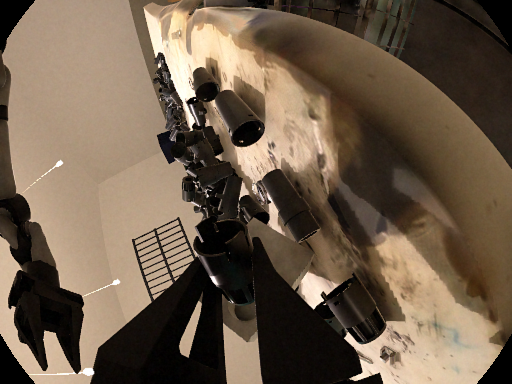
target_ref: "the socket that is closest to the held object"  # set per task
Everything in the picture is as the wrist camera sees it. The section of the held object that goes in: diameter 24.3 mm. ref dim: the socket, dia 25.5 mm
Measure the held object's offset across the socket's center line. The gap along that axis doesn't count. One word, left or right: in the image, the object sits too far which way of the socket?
right
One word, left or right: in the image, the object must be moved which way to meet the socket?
left
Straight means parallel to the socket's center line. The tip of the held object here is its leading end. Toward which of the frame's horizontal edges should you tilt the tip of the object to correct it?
Toward the top edge
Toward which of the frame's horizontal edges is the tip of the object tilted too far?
Toward the bottom edge
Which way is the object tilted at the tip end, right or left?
Right
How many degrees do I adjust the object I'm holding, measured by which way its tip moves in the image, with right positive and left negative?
-8°
